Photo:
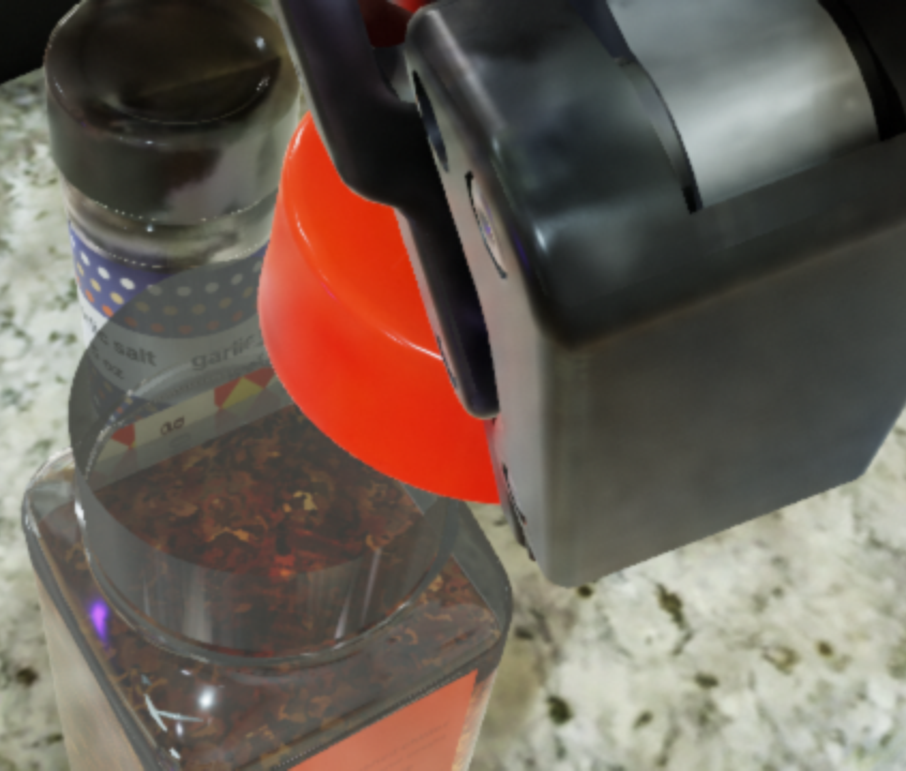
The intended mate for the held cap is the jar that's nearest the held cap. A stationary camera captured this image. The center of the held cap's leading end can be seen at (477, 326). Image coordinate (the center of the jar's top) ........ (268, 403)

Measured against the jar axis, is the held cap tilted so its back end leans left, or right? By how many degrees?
right, 7°
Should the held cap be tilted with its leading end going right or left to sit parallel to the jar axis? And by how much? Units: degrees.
right, 7°
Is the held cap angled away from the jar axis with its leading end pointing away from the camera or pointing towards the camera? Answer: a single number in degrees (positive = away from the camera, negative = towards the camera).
-3
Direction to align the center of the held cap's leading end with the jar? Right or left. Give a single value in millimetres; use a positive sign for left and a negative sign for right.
+25.1
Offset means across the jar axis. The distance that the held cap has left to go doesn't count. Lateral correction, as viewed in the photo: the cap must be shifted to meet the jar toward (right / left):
Left
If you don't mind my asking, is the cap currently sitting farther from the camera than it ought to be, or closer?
farther
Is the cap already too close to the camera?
No
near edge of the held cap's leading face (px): (468, 508)
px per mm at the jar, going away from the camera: 6.4
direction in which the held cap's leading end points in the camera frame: [-0.21, 0.62, 0.75]
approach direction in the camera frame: [-0.09, 0.60, 0.80]
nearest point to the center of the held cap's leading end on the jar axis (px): (270, 348)
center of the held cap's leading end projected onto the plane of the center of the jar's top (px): (466, 381)
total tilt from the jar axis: 8°
